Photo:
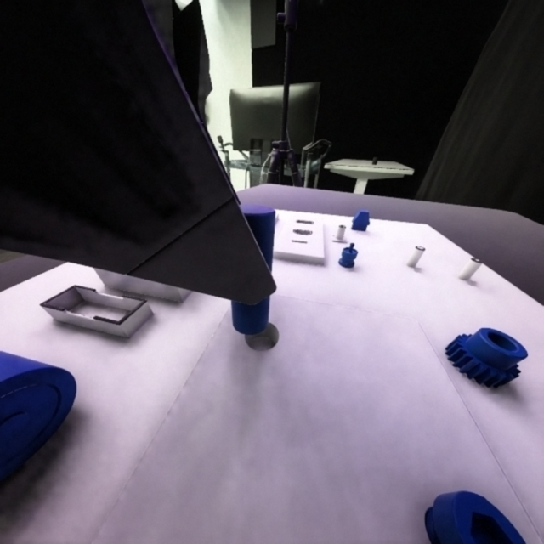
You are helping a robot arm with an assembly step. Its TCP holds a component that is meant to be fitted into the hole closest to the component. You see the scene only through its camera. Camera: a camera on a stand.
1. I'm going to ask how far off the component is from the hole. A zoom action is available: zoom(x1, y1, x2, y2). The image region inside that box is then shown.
zoom(130, 160, 370, 400)
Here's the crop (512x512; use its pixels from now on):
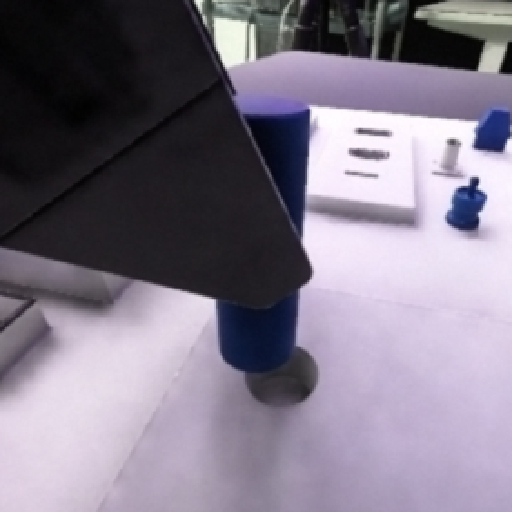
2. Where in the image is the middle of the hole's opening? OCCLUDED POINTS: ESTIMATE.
[281, 372]
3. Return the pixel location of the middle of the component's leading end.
[257, 344]
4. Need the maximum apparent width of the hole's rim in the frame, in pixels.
73
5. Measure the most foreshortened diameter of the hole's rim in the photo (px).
63
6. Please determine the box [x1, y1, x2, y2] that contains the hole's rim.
[245, 343, 318, 406]
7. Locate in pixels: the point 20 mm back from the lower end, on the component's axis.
[257, 266]
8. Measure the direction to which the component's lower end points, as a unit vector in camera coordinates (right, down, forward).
[-0.06, 0.87, 0.49]
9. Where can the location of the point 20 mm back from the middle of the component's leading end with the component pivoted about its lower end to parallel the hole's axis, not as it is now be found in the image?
[253, 272]
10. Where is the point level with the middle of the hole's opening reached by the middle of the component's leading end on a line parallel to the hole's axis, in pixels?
[259, 374]
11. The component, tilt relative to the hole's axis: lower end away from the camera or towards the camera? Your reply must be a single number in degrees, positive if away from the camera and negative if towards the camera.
-5
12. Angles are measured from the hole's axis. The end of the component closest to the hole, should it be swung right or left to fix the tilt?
It should be swung right.
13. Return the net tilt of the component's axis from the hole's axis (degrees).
6
